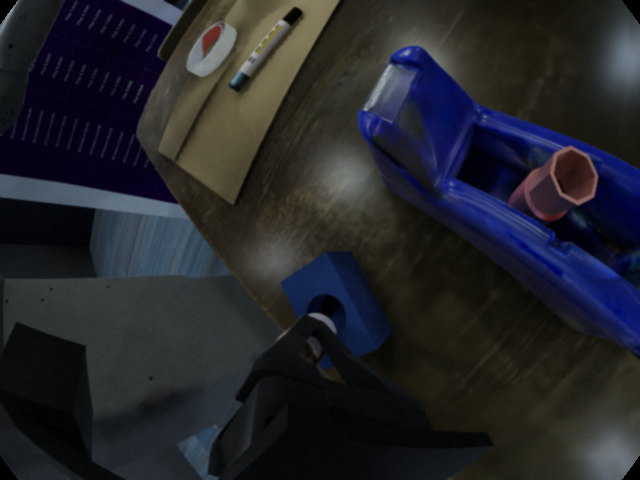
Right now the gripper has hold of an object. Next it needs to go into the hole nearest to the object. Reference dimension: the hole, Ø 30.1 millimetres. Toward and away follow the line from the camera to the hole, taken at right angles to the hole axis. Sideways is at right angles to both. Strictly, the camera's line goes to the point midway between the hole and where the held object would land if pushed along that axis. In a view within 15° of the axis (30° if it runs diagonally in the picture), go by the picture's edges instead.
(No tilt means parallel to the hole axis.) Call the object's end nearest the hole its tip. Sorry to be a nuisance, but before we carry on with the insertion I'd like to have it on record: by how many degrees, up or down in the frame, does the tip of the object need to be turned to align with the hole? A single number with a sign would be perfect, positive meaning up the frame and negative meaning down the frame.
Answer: -10°

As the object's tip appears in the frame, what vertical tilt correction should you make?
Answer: Tip tilted down

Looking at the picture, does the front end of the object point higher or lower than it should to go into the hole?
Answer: higher

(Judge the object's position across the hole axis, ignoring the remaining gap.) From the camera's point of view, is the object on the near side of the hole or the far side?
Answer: The far side.

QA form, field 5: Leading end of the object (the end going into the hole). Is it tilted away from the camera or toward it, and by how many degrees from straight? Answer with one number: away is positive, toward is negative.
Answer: 5°

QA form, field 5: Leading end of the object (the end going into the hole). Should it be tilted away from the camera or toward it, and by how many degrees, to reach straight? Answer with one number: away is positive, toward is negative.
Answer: -5°

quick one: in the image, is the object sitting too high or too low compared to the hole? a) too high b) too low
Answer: b

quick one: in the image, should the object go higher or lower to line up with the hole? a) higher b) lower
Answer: a

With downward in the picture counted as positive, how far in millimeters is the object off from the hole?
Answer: +6.9 mm
